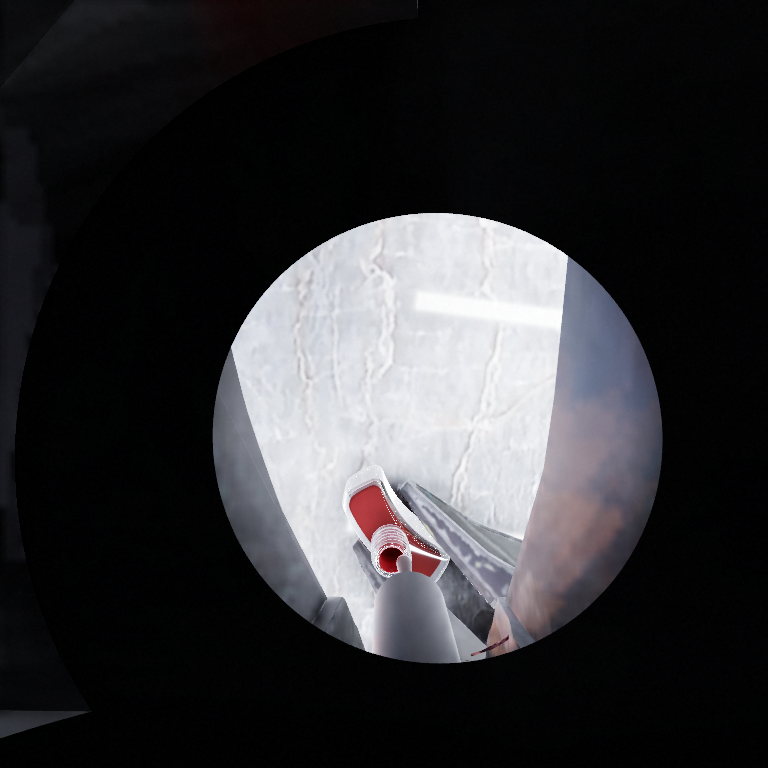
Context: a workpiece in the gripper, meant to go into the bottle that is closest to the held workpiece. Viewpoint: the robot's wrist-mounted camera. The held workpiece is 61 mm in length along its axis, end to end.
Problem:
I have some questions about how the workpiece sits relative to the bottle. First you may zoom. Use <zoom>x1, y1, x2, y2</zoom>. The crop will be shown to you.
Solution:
<zoom>310, 490, 460, 640</zoom>
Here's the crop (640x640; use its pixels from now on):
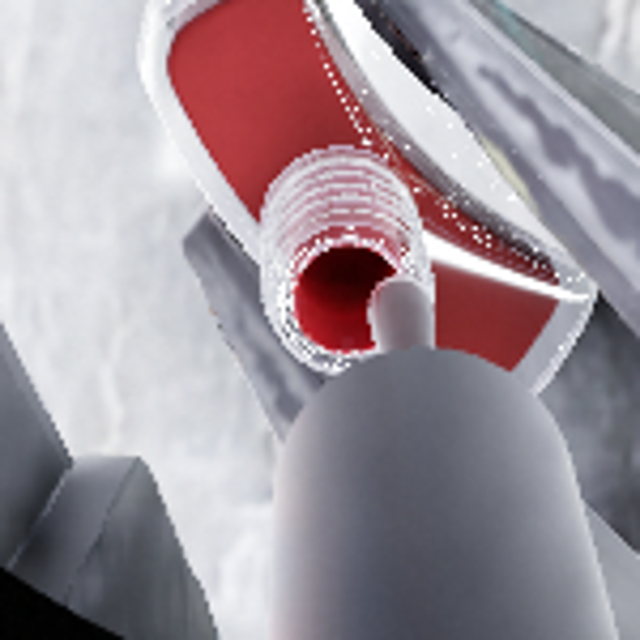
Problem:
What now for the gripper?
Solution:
Shift the workpiece 3 mm left and 5 mm away from the camera. Then guide it straight in.
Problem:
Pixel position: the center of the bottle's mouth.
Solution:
(348, 299)
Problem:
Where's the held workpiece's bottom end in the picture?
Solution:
(399, 302)
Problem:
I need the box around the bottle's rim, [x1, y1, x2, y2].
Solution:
[294, 246, 402, 351]
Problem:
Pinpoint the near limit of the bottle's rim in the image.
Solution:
(345, 246)
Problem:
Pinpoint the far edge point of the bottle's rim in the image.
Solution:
(352, 352)
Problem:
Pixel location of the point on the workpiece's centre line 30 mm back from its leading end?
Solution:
(426, 545)
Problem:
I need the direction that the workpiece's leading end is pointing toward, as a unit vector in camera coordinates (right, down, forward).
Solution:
[0.00, -0.02, 1.00]
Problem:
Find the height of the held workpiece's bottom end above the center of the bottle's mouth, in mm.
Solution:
13 mm
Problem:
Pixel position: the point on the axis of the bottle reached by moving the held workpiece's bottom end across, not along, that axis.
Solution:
(351, 383)
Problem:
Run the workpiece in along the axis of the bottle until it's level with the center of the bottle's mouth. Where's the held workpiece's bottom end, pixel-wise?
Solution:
(392, 225)
